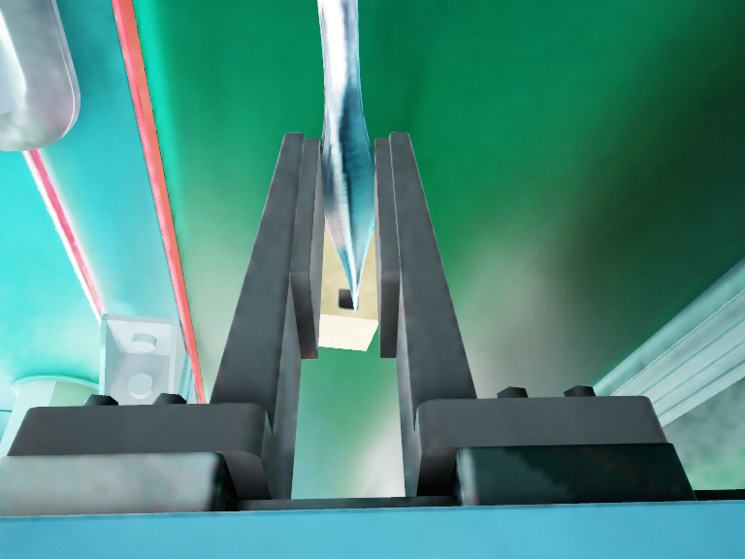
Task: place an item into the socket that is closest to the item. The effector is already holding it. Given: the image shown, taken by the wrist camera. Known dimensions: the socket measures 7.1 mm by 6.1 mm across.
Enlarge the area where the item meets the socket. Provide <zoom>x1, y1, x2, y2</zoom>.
<zoom>260, 230, 420, 390</zoom>
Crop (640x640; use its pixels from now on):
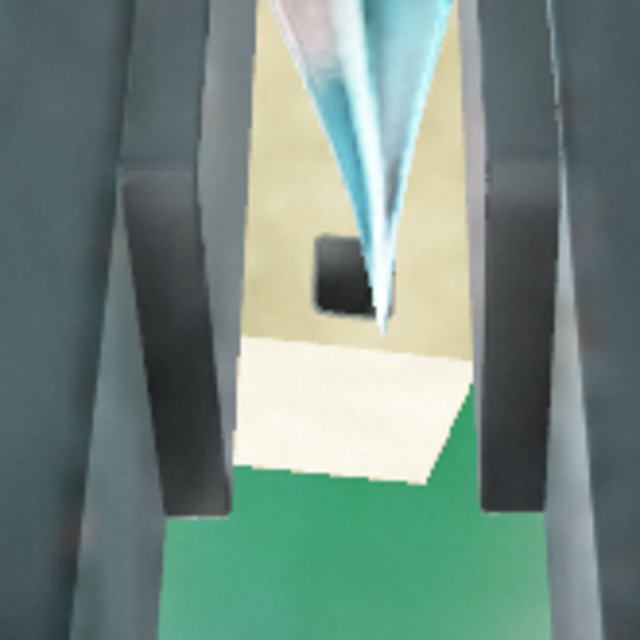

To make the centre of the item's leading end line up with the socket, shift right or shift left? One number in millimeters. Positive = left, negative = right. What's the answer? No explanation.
3.0

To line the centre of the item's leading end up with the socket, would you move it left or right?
left

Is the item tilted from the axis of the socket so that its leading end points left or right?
right

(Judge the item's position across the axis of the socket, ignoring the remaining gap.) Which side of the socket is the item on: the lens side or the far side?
the lens side

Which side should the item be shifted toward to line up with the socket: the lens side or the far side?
the far side

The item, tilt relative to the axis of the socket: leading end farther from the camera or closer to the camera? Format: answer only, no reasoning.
farther

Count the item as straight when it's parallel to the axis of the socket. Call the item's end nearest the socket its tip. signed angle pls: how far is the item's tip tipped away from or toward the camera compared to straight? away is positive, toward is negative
+4°

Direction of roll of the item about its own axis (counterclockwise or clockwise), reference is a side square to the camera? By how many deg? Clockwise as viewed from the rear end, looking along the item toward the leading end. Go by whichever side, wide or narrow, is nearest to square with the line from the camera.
counterclockwise, 8°

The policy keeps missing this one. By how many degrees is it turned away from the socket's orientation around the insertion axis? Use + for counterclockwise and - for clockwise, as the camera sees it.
11°

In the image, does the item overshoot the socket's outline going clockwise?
No.

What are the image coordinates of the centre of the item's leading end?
[380, 317]

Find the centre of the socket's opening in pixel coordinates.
[353, 277]

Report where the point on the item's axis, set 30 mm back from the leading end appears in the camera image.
[367, 84]

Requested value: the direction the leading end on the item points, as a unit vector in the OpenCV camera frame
[0.00, 0.55, 0.83]

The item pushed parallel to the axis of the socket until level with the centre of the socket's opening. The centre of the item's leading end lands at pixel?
[361, 367]
